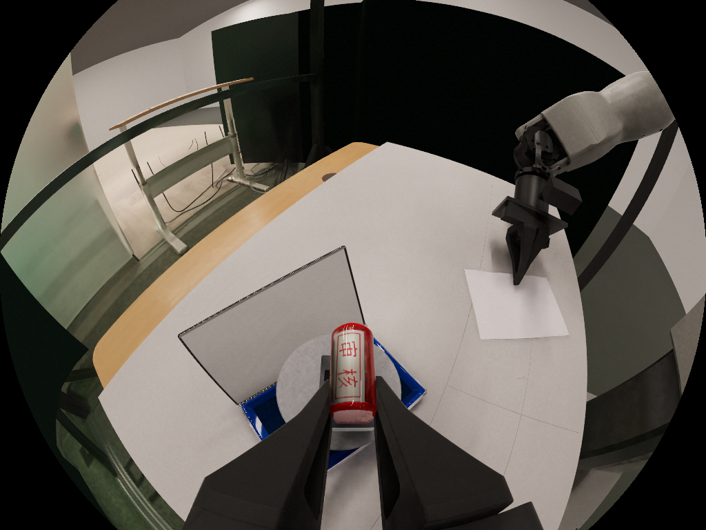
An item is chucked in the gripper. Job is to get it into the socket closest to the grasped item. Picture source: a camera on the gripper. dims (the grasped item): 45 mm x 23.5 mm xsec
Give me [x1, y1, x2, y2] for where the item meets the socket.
[290, 310, 470, 490]
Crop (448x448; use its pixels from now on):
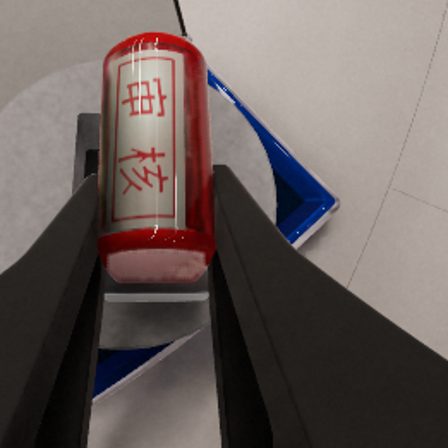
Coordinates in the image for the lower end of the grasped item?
(154, 211)
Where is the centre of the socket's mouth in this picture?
(120, 195)
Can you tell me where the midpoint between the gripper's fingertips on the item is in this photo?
(157, 193)
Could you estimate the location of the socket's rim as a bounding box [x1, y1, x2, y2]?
[66, 112, 168, 283]
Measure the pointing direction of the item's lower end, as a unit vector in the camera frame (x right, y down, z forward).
[-0.01, 0.71, 0.71]
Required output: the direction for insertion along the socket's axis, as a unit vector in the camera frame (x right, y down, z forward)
[-0.04, 0.68, 0.73]
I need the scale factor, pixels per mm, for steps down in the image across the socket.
3.7
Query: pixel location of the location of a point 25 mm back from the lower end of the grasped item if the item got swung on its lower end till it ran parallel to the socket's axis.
(159, 186)
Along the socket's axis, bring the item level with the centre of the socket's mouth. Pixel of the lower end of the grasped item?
(153, 218)
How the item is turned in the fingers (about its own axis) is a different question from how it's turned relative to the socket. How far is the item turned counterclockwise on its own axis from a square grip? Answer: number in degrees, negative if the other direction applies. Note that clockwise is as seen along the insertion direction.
1
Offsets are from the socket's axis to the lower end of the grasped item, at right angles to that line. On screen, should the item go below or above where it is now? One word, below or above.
above
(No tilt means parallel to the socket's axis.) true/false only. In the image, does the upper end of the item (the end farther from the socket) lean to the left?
true
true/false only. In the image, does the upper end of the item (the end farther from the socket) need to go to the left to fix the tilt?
false
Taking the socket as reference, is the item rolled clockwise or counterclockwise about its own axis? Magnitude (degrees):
1 degree counterclockwise
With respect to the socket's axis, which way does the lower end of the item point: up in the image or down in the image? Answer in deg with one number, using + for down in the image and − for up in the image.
2
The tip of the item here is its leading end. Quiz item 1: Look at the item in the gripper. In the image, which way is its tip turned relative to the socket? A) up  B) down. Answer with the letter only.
B
